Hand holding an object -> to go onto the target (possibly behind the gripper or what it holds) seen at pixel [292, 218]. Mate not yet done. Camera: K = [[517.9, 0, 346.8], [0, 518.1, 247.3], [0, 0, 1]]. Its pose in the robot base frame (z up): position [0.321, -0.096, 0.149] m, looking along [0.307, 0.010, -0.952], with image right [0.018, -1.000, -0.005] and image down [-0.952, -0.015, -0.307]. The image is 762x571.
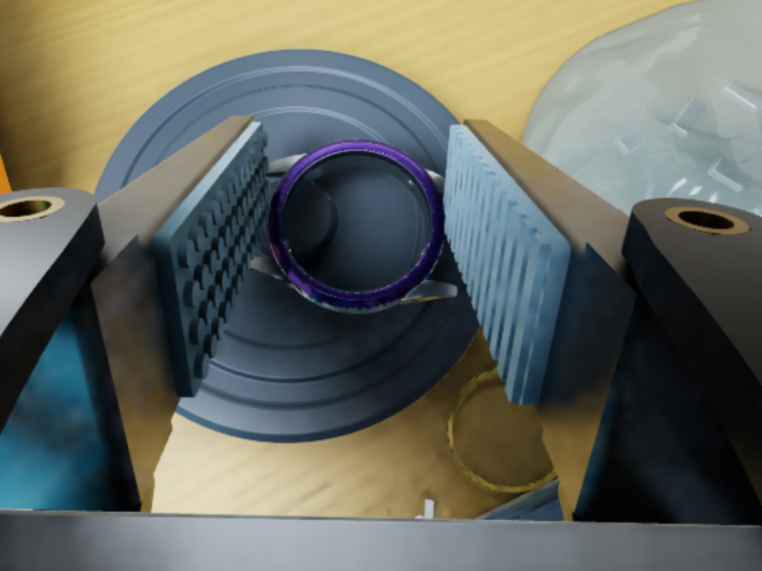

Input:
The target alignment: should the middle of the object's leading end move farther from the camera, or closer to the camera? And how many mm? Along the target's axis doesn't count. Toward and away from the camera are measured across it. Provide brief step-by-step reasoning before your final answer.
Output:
Bottom at [356, 231], target at [292, 218]
Gap along the axis ≈ 17.2 mm
Pushed straight on, it lands at [355, 253]
Its miss has a component of 42.8 px closer to the camera
Scale that way ≈ 3.53 px/mm
Offset = 42.8 / 3.53 = 12.1 mm
Answer: Farther, 12.1 mm
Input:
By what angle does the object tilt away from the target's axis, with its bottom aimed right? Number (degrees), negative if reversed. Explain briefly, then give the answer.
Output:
Bottom at [356, 231]
10 mm back along its center line: [356, 217]
If it were straight, that would be at [357, 215]
The difference has a component of 0.5 px left
At about 4.65 px/mm, that's 0.5 / 4.65 = 0.1 mm
Its back end leans asin(0.1 / 10) = 1° that way, so its bottom points right
Answer: 1
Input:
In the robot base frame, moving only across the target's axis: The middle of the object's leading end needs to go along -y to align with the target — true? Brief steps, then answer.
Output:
Move right ≈ -15.4 mm, along [0.17, -0.99, 0.00]
Move farther from the camera ≈ 12.1 mm, along [0.99, 0.17, 0.00]
y: -15.4 × -0.99 + 12.1 × 0.17 = 17.3 mm
Answer: No
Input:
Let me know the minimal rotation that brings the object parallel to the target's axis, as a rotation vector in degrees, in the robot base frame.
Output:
[0, 3, 0]
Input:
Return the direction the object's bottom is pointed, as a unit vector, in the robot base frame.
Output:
[0.05, 0.00, -1.00]
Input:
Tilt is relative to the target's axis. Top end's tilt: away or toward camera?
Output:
toward
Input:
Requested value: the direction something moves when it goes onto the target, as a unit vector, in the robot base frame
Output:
[0.00, 0.00, -1.00]
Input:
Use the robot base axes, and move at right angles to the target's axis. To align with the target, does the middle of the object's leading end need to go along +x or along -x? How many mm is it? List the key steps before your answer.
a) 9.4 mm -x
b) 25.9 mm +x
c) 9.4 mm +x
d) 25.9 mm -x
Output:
Move right ≈ -15.4 mm, along [0.17, -0.99, 0.00]
Move farther from the camera ≈ 12.1 mm, along [0.99, 0.17, 0.00]
x: -15.4 × 0.17 + 12.1 × 0.99 = 9.4 mm
Answer: c
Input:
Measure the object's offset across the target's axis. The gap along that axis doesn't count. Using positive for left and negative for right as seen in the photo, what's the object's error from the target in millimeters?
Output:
-15.4 mm
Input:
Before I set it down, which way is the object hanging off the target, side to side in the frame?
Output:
Right
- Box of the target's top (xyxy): [84, 47, 499, 439]
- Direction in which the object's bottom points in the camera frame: [0.01, 0.26, 0.97]
